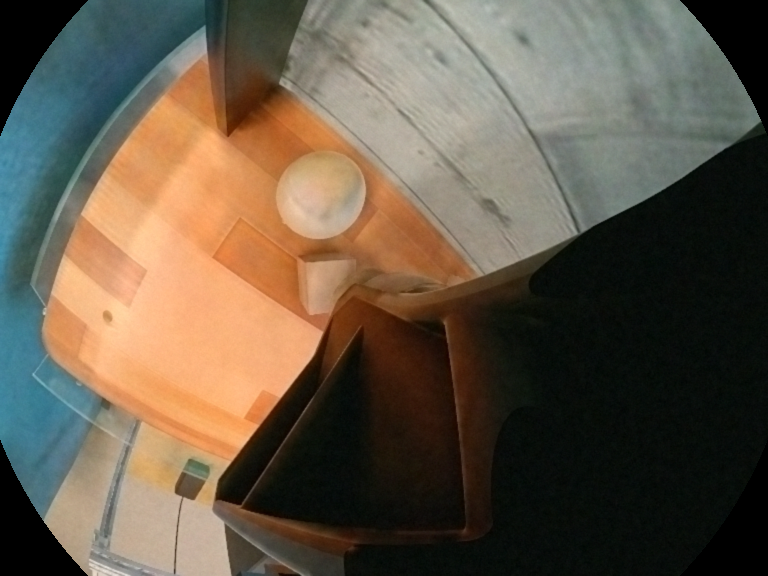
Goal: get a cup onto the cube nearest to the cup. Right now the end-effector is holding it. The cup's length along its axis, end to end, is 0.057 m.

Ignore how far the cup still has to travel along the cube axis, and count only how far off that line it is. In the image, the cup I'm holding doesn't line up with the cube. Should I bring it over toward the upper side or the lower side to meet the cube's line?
upper
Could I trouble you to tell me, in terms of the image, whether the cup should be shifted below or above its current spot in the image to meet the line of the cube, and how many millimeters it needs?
Above, 8 mm
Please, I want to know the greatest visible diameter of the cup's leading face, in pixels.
80
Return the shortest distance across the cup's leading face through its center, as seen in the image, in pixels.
73
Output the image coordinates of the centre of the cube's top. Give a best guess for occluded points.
(332, 286)
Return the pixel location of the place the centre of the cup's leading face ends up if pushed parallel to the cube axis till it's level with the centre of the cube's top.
(355, 298)
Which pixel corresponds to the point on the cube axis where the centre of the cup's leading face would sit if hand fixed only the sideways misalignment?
(343, 296)
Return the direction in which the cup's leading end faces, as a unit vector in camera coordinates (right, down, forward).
[-0.37, -0.20, 0.91]
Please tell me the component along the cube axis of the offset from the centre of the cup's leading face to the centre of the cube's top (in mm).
20
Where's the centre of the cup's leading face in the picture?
(368, 308)
